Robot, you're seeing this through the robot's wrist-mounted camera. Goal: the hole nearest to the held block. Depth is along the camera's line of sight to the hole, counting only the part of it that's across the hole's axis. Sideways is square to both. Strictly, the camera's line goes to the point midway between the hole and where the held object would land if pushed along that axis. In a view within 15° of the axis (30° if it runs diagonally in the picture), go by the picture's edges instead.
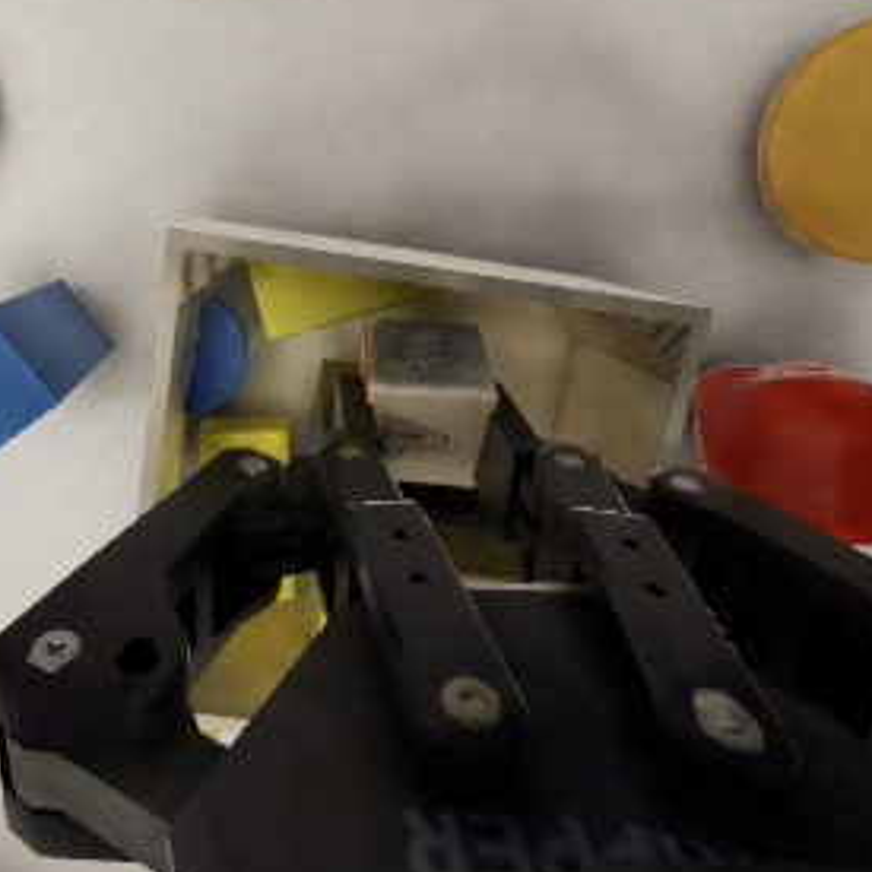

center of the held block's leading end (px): (410, 441)
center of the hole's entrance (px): (407, 453)
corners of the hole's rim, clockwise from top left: (347, 399), (457, 412), (476, 515), (350, 501)
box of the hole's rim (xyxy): [347, 399, 476, 515]
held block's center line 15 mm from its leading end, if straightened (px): (425, 407)
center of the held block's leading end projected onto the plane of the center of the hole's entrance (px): (406, 452)

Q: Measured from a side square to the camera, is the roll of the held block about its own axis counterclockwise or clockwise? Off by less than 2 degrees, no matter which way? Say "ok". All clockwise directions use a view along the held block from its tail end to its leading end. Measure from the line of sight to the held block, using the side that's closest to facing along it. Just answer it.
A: counterclockwise

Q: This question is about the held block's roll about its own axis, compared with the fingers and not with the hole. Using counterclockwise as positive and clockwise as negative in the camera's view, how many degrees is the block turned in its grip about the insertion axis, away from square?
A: -3°

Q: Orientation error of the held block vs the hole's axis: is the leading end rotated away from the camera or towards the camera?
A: towards

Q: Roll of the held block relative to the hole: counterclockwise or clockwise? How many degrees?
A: 3 degrees clockwise

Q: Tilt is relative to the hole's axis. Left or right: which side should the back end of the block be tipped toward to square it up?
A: Right
